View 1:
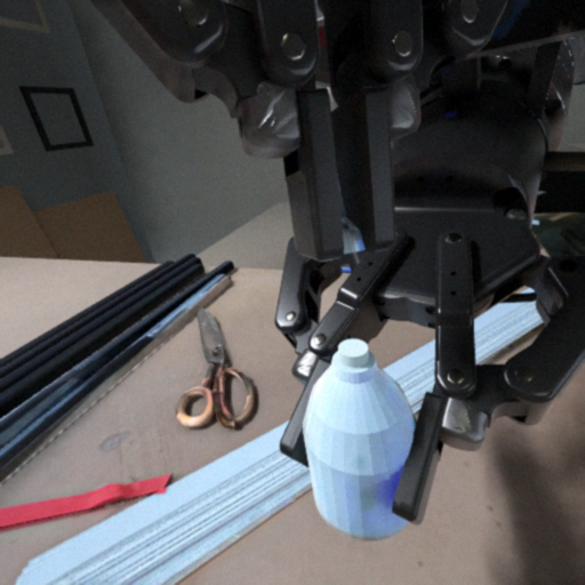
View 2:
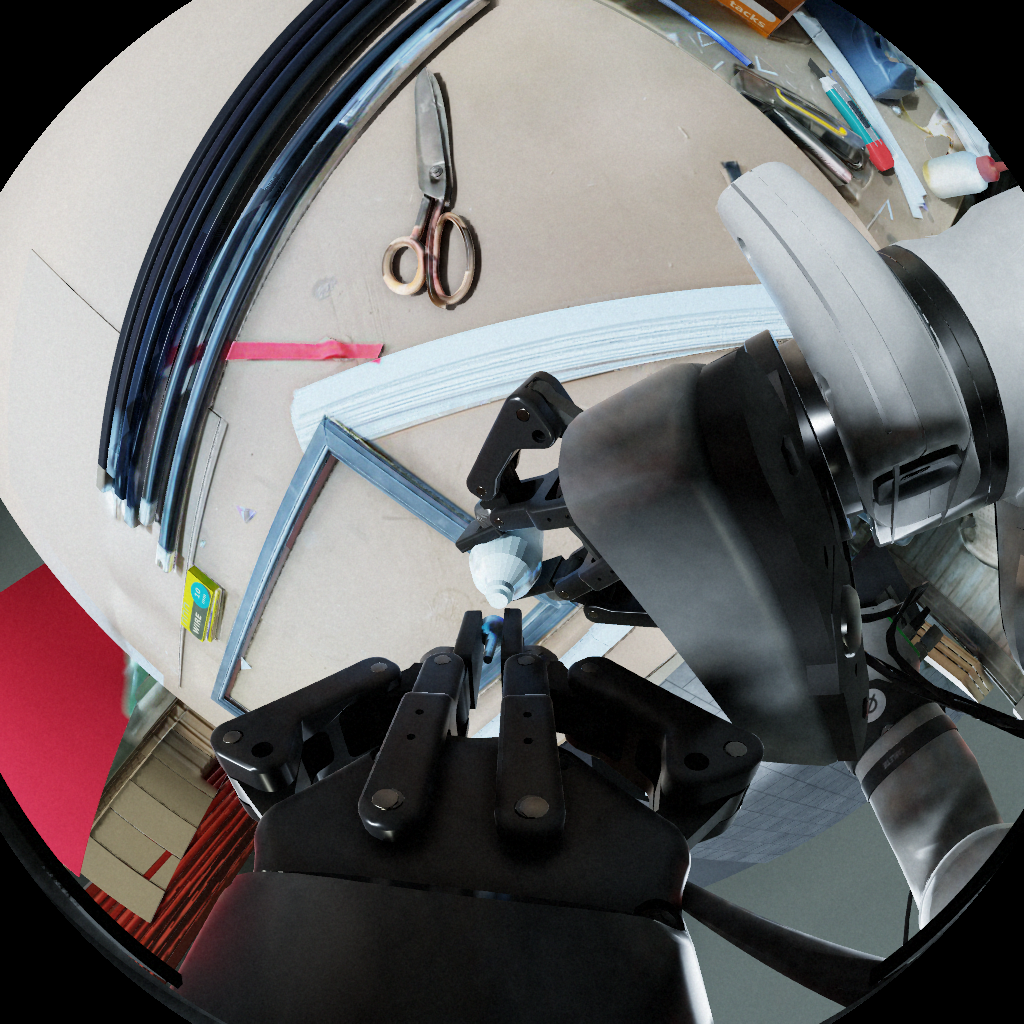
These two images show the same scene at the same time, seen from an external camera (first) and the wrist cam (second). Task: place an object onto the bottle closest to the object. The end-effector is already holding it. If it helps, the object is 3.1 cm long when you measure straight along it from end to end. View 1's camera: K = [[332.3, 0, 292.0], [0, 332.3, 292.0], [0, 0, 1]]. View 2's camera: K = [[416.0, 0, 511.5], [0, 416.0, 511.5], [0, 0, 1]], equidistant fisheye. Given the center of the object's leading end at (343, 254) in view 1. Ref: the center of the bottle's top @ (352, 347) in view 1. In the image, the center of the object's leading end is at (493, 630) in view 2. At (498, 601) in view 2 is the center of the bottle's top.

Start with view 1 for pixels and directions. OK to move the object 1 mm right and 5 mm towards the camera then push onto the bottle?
Not yet. Swing the object's back end 7 degrees right and 21 degrees towards the camera, pivoting on its leading end. Then make that move, and slide it straight on.
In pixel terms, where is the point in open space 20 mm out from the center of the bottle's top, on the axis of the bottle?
(349, 288)
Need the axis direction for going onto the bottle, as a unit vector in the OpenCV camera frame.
[0.12, 0.88, 0.45]
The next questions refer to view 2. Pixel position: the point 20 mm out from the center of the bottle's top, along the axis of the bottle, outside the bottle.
(494, 627)
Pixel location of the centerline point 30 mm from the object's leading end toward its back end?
(486, 656)
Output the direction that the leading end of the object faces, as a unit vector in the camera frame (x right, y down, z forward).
[0.04, -0.02, 1.00]
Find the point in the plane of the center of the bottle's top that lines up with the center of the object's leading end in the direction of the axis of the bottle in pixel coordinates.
(499, 591)
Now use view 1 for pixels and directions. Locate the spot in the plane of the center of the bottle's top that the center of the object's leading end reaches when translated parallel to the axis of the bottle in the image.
(348, 337)
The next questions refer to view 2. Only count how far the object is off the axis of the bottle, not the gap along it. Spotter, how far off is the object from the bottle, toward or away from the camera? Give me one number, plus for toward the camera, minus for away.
+6 mm
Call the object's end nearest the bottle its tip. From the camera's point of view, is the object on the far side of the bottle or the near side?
The near side
